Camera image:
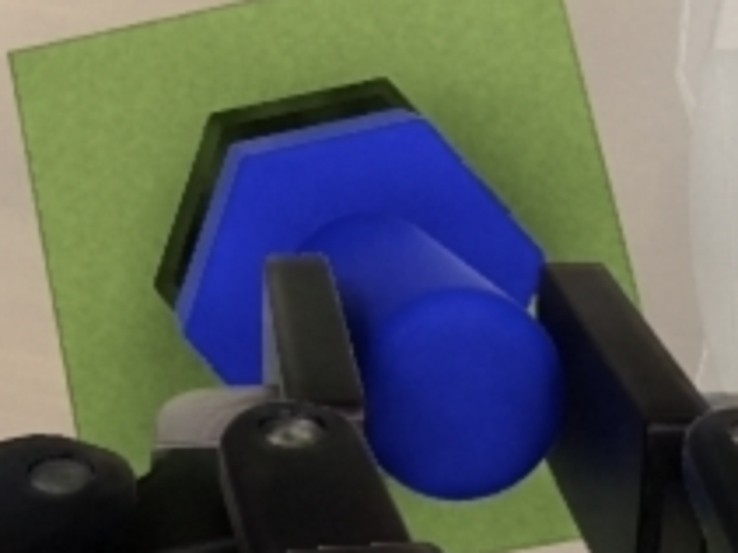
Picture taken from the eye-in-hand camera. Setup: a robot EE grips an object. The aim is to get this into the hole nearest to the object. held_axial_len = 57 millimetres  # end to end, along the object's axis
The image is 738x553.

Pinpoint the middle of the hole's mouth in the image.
(331, 251)
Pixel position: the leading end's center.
(345, 274)
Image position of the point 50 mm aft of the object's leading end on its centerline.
(449, 382)
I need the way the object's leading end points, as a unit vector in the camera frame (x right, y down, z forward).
[-0.06, -0.05, 1.00]
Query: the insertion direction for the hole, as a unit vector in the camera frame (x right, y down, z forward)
[0.15, 0.16, 0.98]
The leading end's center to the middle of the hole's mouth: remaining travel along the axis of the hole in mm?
Hard to tell from nearly end-on: probably 0 to 16 mm. A look from the side would settle it.
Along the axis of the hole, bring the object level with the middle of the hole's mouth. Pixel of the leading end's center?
(344, 272)
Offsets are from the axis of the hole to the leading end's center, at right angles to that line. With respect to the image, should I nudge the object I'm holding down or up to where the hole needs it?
up
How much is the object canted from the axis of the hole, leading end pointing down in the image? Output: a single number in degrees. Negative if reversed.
-11.8
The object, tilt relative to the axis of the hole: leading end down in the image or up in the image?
up
